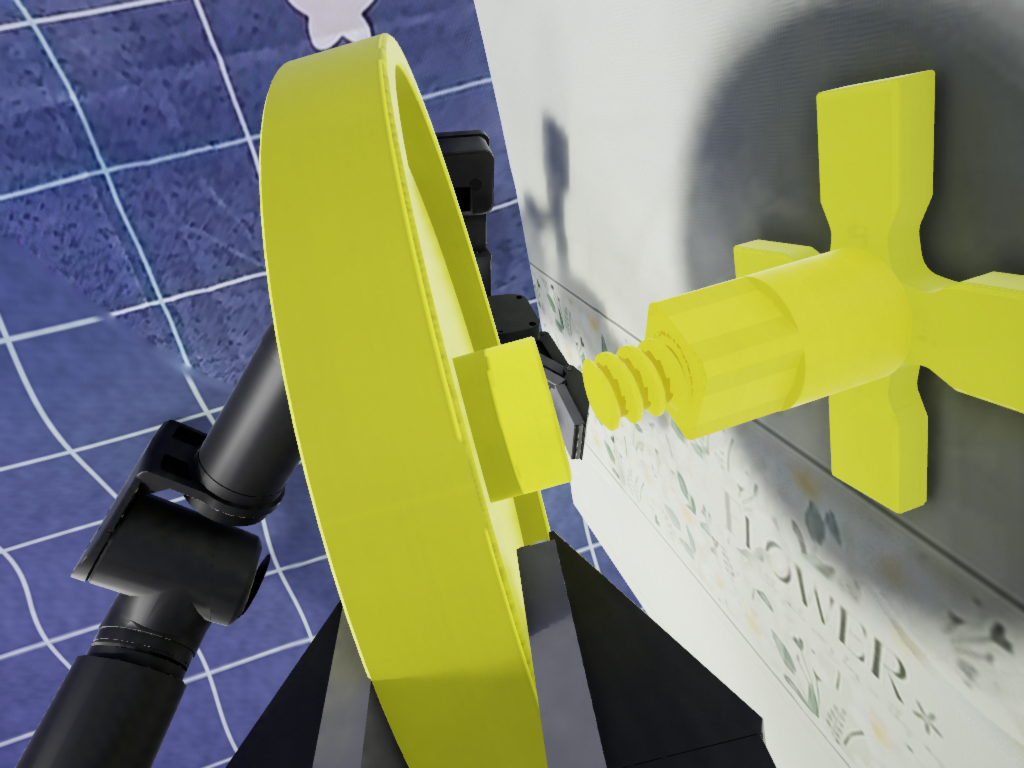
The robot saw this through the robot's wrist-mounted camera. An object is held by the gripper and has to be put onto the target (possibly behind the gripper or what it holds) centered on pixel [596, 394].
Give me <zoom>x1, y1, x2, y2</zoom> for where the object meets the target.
<zoom>410, 260, 710, 560</zoom>
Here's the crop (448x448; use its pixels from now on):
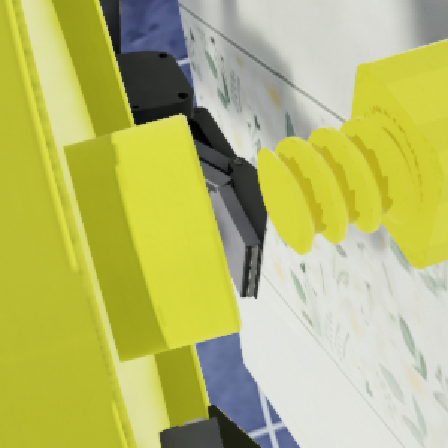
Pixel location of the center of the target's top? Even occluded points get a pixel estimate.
(279, 201)
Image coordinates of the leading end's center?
(213, 221)
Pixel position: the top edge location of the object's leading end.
(184, 114)
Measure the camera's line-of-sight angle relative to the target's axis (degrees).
73°
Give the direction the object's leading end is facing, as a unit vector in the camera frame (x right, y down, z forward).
[0.96, -0.26, -0.04]
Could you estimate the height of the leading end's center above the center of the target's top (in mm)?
13.1 mm
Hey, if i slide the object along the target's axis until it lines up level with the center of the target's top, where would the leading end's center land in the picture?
(278, 200)
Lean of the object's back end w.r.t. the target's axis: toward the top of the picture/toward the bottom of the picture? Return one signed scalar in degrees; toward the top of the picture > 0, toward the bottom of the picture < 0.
2
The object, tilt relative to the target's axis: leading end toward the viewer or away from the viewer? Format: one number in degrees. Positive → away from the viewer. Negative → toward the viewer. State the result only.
-12
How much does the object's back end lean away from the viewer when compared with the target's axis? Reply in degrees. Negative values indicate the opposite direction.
12
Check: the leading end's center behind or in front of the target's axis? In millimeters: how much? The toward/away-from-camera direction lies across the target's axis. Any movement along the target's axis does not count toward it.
In front, 0.1 mm
